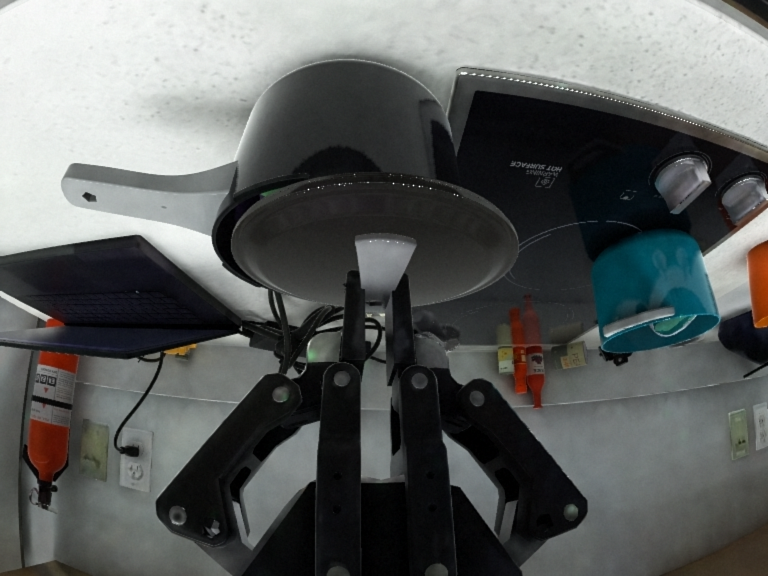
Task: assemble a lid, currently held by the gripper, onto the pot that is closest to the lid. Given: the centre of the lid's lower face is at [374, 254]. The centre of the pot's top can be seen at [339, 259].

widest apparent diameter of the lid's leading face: 278 px
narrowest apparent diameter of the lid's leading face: 127 px
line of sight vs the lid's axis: 65 deg
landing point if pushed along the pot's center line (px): [375, 244]
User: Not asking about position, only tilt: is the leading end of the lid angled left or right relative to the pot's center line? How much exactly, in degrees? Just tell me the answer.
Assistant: left, 1 deg
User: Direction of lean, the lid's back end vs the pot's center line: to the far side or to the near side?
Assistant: far side
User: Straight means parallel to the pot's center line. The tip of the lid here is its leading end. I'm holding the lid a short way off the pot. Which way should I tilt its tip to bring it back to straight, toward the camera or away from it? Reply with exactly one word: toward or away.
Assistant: away
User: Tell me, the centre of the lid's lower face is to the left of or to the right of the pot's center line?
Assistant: right
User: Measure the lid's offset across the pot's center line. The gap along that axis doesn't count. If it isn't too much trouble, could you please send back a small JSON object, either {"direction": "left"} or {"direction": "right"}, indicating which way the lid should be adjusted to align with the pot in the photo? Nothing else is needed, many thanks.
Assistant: {"direction": "left"}
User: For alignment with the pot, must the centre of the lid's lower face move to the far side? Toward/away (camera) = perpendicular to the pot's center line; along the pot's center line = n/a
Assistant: yes
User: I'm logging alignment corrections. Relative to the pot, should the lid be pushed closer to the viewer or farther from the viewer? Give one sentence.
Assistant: It should be pushed farther from the viewer.
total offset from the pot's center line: 21.2 mm
